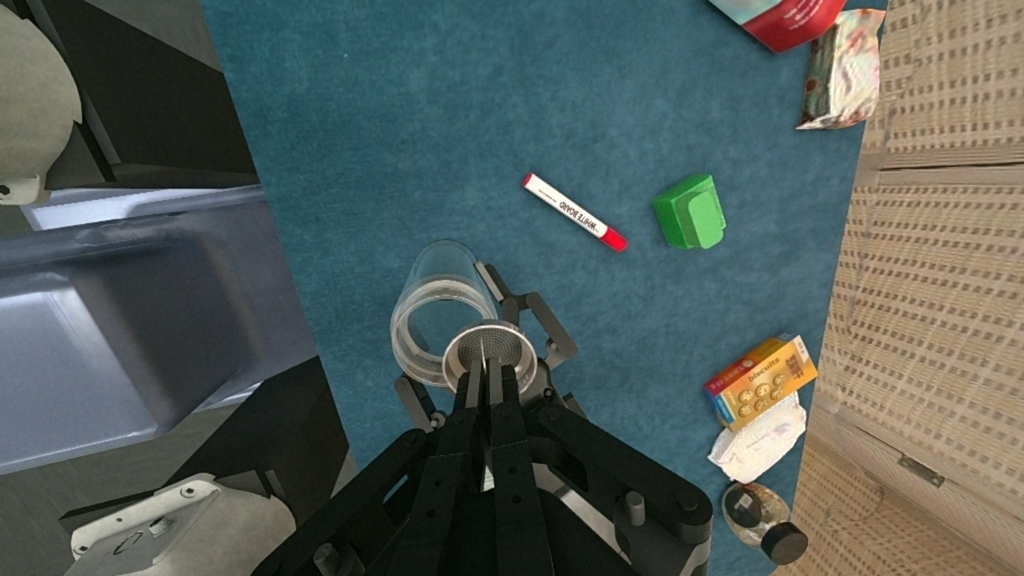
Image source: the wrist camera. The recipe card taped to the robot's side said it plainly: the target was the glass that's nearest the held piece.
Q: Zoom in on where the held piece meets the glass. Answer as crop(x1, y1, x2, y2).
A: crop(340, 190, 630, 480)
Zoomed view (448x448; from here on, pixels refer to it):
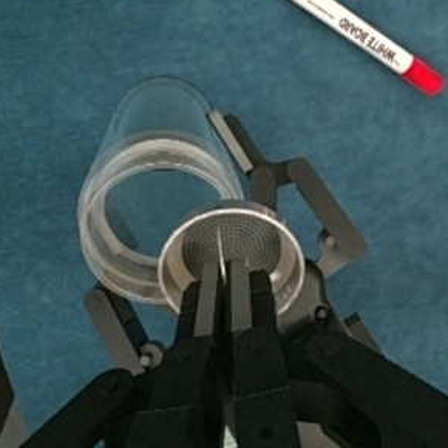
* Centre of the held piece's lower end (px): (231, 249)
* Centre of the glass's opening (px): (163, 235)
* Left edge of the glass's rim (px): (89, 247)
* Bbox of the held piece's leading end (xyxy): [175, 200, 287, 295]
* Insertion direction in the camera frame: [-0.19, -0.28, 0.94]
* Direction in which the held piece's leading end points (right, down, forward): [-0.07, -0.38, 0.92]
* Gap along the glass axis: 12.9 mm
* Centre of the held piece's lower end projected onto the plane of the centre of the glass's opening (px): (227, 234)
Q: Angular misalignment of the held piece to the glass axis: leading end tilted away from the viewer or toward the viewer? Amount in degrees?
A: Toward, 6°
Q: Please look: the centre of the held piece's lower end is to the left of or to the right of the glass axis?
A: Right
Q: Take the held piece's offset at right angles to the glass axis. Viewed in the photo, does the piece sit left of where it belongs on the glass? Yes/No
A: No
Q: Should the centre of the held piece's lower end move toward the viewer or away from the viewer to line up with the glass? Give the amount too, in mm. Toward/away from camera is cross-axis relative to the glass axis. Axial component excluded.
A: Toward, 3.9 mm
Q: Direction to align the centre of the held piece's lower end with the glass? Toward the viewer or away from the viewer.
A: Toward
